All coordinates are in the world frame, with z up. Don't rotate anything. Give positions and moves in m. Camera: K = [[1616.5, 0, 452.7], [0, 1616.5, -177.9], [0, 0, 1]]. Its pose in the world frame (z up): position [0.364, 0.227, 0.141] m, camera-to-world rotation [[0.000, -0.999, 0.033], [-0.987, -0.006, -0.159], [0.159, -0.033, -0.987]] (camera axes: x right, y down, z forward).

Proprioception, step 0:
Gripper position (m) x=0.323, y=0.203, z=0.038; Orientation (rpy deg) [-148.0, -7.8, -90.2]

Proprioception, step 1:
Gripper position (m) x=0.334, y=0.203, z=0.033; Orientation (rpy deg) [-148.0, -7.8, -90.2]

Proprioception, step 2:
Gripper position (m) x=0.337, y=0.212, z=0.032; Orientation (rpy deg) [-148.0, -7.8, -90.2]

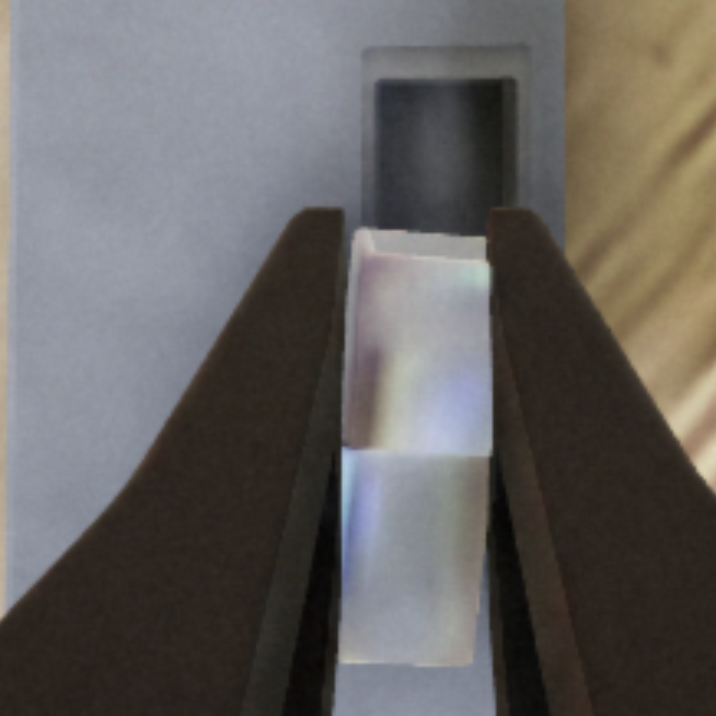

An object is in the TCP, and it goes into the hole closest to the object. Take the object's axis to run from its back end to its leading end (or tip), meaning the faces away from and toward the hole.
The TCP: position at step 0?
x=0.323, y=0.203, z=0.038
